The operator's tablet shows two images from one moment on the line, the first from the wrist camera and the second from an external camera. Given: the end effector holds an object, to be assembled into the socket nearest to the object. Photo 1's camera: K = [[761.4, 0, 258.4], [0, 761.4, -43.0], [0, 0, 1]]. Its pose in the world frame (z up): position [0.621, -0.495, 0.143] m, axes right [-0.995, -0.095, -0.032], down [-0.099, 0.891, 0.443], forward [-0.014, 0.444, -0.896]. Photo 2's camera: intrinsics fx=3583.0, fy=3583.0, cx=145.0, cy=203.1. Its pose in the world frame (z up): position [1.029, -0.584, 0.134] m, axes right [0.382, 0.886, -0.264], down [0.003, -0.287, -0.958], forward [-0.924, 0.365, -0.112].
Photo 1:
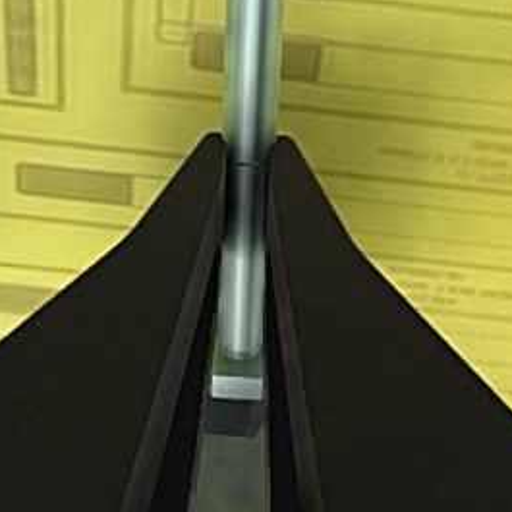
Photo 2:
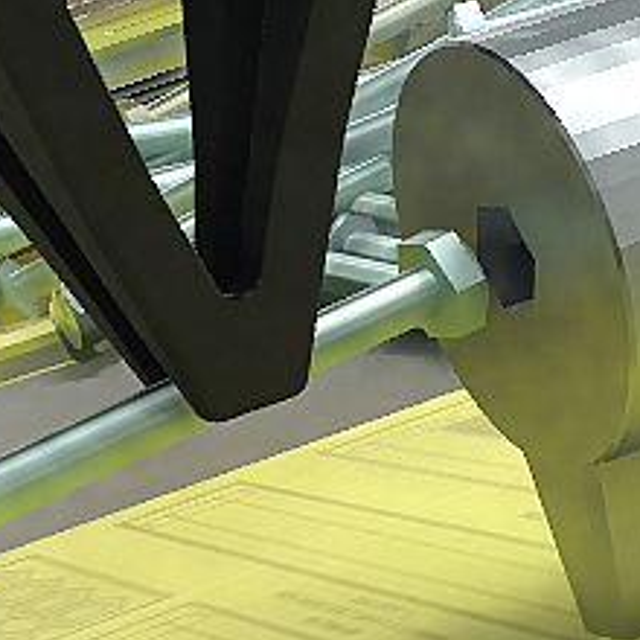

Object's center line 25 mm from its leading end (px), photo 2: (301, 349)

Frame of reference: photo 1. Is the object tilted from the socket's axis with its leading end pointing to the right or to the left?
Right
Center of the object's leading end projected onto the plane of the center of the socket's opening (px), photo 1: (235, 391)
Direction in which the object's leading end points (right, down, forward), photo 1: [-0.04, 0.93, 0.37]
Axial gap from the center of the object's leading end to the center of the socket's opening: 6.6 mm

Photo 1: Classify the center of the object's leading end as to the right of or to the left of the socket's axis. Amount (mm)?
0.6 mm right
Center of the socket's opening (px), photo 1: (231, 393)
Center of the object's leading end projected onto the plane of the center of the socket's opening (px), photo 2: (503, 260)
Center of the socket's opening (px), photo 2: (505, 258)
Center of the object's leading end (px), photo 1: (238, 365)
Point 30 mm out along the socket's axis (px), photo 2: (304, 327)

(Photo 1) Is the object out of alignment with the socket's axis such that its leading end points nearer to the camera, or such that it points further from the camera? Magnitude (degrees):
5° nearer

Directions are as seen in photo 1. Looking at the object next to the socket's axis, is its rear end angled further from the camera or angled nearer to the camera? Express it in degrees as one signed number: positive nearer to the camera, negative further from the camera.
-5
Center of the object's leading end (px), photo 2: (460, 275)
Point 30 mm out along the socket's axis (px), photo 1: (248, 263)

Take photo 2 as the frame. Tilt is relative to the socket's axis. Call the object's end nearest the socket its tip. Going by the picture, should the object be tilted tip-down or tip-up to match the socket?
tip-down

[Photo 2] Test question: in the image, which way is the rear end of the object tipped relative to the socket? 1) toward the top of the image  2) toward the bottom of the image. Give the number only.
2
